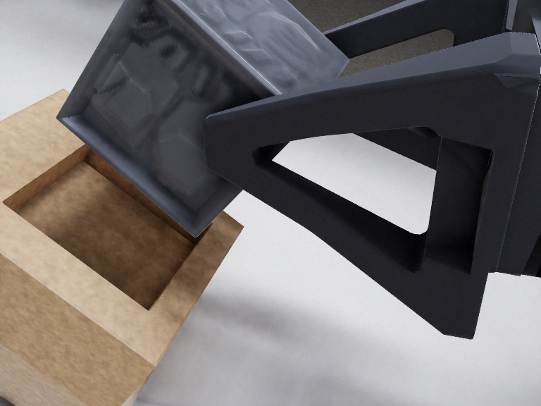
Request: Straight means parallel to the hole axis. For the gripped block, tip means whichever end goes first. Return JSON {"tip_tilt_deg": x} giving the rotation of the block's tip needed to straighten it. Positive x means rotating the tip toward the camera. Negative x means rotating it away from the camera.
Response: {"tip_tilt_deg": 4}
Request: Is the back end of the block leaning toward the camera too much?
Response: Yes
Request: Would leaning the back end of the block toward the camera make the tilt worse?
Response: Yes
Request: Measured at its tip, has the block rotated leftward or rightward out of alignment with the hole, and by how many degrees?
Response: Leftward, 4°
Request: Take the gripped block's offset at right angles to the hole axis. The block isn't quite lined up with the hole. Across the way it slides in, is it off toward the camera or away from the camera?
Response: away
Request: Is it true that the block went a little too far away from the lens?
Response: Yes
